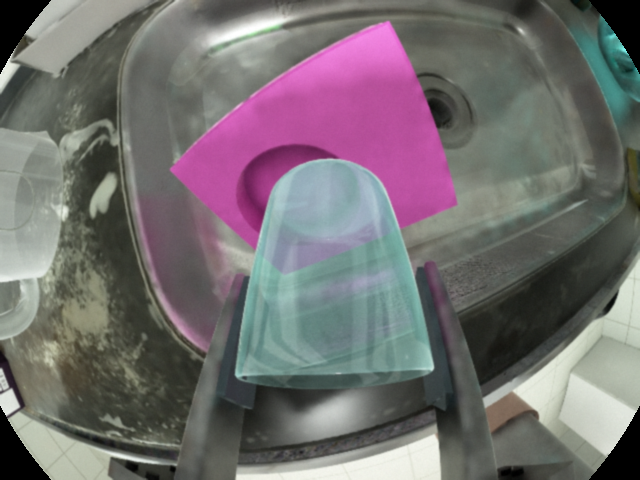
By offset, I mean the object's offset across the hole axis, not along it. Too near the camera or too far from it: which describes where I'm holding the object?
Too near the camera.
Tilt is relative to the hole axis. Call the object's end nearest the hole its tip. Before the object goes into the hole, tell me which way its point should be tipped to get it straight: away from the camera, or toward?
Away
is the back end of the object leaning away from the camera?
yes
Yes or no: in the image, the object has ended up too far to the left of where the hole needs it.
No
